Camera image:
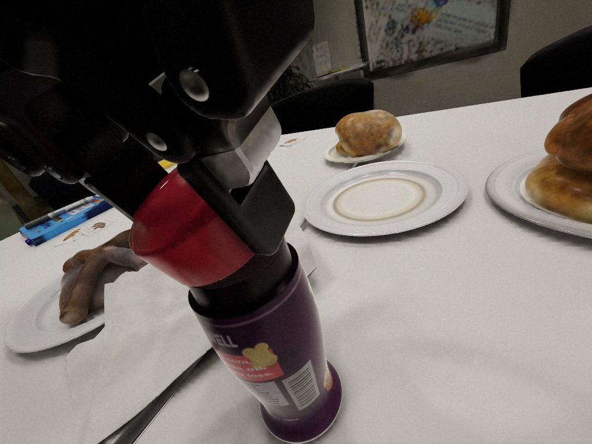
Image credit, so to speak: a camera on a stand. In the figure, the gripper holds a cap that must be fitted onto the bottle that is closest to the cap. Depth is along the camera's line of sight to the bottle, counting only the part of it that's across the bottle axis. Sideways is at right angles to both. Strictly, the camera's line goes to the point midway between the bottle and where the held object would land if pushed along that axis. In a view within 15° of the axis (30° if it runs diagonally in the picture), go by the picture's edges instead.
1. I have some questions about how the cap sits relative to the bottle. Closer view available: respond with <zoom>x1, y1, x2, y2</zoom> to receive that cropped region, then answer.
<zoom>120, 60, 350, 290</zoom>
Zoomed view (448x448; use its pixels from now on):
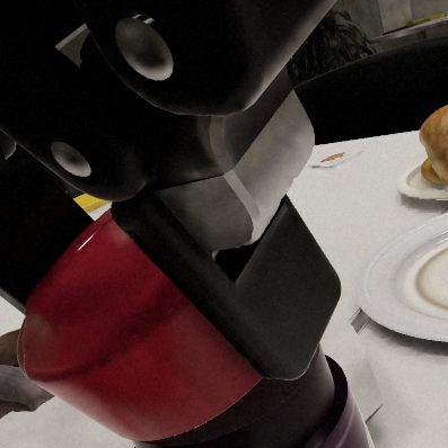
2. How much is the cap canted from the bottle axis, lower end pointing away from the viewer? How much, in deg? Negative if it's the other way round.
9
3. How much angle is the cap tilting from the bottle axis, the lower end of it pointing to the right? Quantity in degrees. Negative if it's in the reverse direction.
18
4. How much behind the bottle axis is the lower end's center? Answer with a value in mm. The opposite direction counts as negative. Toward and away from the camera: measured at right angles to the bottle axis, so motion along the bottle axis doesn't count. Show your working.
Lower end at (200, 325), bottle at (220, 370)
Gap along the axis ≈ 11.0 mm
Pushed straight on, it lands at (221, 369)
Its miss has a component of 0.4 px away from the viewer
Scale that way ≈ 2.4 px/mm
Offset = 0.4 / 2.4 = 0.2 mm
Answer: 0.2
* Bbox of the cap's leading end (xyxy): [98, 233, 311, 441]
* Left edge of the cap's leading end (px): (99, 405)
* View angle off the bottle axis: 61°
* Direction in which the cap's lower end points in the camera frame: [0.45, 0.61, 0.65]
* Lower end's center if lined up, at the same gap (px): (200, 325)
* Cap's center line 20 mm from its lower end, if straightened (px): (156, 231)
